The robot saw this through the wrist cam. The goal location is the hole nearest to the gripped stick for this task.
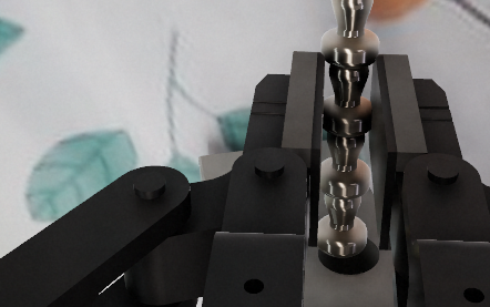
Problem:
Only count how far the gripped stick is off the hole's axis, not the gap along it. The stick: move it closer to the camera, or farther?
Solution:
Farther

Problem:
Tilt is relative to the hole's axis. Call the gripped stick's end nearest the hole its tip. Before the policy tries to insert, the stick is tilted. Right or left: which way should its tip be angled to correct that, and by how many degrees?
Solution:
Right, 2 degrees

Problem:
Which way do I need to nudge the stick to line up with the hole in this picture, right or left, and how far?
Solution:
Right, 2 mm

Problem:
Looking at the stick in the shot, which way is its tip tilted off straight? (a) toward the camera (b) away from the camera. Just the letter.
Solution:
a

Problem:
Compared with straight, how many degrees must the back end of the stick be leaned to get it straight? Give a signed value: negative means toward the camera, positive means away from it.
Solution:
-3°

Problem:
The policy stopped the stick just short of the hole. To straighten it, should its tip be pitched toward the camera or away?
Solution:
Its tip should be pitched away from the camera.
